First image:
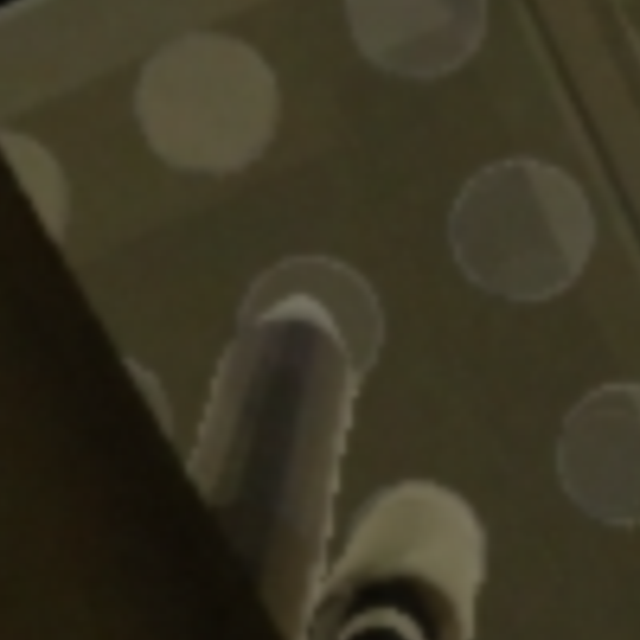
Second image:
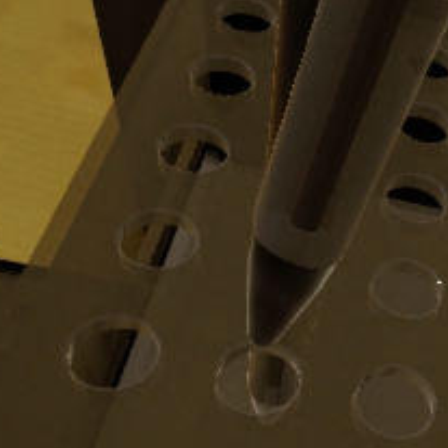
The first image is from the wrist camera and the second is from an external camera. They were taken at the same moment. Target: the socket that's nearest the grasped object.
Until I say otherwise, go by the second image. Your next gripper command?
Swing the grasped object's top 14.2 degrees to the left and 16.8 degrees toward the viewer, pivoting on its leading end. Then push it straight in.
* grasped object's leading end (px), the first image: (302, 315)
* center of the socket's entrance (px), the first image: (310, 326)
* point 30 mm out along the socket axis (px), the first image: (295, 302)
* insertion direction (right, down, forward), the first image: [0.04, 0.10, 0.99]
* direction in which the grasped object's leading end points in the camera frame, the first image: [0.08, -0.28, 0.96]
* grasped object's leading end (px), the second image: (259, 340)
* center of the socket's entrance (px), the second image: (258, 376)
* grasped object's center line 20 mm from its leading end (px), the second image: (313, 199)
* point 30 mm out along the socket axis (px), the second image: (263, 223)
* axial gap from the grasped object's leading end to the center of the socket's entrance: 9.9 mm
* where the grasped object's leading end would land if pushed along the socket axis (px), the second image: (258, 379)
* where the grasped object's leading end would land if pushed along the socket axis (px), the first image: (307, 322)

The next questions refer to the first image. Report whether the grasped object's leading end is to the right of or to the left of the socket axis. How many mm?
0.3 mm left
